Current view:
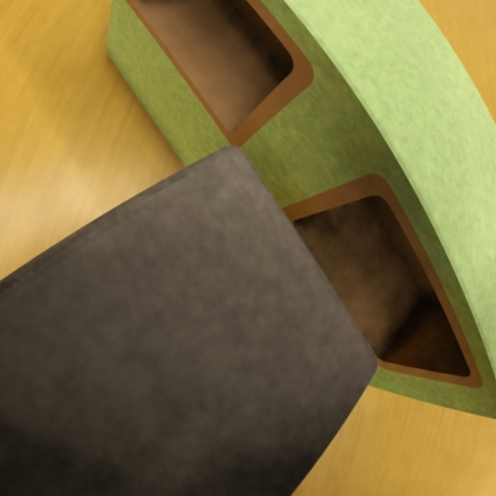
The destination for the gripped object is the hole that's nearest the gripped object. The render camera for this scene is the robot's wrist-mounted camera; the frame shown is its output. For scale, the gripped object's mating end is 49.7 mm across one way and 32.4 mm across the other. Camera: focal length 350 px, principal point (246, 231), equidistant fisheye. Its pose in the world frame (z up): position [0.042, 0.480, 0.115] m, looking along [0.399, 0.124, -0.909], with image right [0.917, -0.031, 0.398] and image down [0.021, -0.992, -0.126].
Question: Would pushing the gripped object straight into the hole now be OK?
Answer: No. Swing the gripped object's rear end 5° left and 12° away from the camera, pivoting on its leading end. Shift the gripped object 21.5 mm right and 5.5 mm away from the camera. Then push it straight in.

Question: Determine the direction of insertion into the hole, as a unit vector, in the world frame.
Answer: [0.81, 0.59, 0.00]

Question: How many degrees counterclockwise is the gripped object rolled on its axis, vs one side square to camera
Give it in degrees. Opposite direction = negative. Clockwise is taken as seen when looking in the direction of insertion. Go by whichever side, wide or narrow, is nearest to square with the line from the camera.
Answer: -17

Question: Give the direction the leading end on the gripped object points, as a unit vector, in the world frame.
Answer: [0.80, 0.56, -0.22]

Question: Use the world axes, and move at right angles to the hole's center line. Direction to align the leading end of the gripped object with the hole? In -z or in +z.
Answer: +z

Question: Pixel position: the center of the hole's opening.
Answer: (382, 299)

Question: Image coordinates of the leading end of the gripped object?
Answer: (267, 276)

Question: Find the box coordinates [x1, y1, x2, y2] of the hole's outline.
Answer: [289, 191, 473, 378]

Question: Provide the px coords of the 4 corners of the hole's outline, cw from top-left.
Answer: (289, 221), (382, 191), (473, 378), (379, 360)

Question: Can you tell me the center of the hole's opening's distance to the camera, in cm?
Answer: 8.4 cm

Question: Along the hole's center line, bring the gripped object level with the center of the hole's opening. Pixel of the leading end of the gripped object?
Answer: (324, 225)
